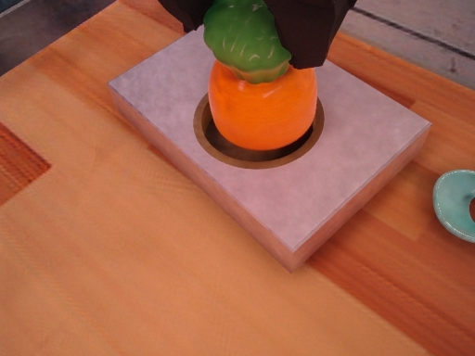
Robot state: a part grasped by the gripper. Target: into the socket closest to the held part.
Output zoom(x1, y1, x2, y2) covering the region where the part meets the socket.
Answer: zoom(160, 0, 440, 280)
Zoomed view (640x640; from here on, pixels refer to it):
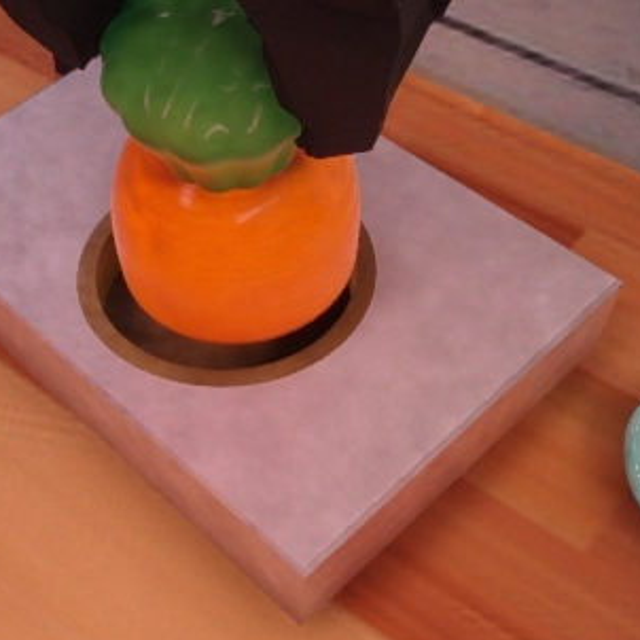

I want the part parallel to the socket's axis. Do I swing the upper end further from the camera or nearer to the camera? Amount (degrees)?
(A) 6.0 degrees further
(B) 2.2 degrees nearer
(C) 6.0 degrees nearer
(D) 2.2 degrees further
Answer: A

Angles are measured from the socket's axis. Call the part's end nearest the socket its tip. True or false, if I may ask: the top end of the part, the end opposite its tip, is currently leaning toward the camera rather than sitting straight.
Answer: True

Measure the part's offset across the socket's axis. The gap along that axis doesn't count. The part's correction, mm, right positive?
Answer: -2.2 mm

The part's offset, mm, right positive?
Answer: 2.2 mm

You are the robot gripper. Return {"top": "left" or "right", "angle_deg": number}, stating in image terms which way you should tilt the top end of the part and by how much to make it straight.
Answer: {"top": "right", "angle_deg": 2.3}

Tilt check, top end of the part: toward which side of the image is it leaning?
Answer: Left

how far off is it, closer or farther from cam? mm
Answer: farther, 0.7 mm

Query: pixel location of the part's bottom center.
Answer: (237, 245)

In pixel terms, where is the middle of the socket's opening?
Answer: (224, 263)

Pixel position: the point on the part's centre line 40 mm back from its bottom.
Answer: (219, 47)

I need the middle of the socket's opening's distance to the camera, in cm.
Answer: 16.4 cm

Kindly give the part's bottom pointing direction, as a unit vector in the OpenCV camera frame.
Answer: [0.11, 0.47, 0.88]

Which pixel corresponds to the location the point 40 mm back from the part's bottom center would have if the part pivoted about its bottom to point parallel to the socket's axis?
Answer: (231, 24)

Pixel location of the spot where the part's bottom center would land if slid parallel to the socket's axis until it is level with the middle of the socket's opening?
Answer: (238, 259)
